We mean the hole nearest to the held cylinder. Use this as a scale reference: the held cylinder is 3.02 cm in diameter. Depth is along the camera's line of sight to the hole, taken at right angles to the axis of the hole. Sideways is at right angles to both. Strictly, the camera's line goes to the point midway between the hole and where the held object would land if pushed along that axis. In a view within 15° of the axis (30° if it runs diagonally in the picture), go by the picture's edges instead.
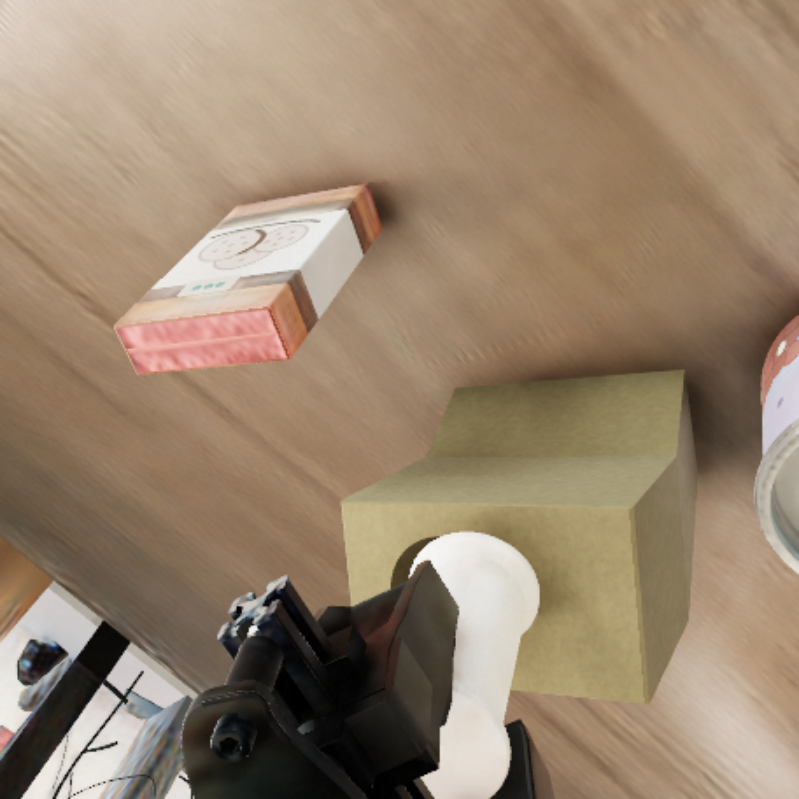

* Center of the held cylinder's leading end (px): (474, 588)
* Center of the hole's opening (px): (446, 597)
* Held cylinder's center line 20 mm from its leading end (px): (457, 644)
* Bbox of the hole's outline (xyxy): [390, 536, 504, 657]
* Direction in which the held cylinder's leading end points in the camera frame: [0.20, -0.36, 0.91]
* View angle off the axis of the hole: 32°
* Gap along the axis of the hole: 11.6 mm
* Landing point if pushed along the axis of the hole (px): (492, 571)
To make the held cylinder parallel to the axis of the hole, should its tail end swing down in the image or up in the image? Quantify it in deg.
Up, 18°
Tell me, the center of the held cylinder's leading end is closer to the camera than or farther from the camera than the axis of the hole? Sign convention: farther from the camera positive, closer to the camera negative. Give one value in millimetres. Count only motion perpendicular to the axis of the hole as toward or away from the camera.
-14.6
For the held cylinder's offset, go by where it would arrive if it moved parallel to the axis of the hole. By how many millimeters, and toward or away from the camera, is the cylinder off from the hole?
14.6 mm toward the camera.
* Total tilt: 19°
